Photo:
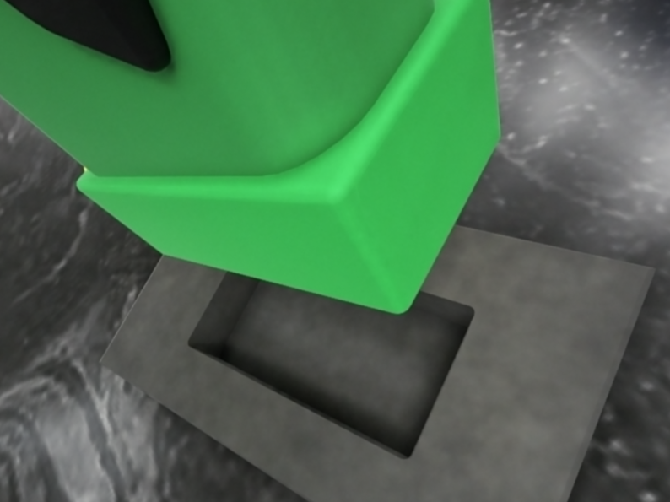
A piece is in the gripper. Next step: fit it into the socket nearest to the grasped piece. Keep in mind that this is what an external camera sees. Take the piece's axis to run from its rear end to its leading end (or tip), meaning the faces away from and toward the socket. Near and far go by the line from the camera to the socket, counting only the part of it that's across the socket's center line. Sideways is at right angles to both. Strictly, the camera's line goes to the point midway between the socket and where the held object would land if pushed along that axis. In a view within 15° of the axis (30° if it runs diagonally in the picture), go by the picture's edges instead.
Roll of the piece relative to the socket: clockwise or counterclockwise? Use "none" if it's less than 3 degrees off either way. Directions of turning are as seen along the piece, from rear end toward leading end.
none
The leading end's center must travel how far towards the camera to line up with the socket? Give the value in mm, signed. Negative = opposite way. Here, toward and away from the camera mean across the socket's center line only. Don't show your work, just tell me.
6.2
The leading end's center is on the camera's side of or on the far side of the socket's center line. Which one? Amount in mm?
6.2 mm to the far side
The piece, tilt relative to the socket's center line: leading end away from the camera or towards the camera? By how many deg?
12 degrees towards
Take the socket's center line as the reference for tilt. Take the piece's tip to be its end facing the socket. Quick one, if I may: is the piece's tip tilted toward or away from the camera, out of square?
Toward
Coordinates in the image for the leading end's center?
(294, 206)
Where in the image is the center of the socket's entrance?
(312, 328)
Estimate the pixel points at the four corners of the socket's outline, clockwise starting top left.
(246, 237), (477, 308), (408, 462), (185, 344)
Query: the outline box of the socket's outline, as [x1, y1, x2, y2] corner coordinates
[185, 237, 477, 462]
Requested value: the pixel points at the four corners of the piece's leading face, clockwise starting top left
(238, 151), (504, 132), (405, 317), (160, 254)
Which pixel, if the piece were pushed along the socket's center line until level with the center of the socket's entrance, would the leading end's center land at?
(340, 272)
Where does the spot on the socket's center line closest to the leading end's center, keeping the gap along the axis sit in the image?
(253, 280)
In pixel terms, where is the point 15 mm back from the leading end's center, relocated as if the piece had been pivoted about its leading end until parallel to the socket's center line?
(243, 136)
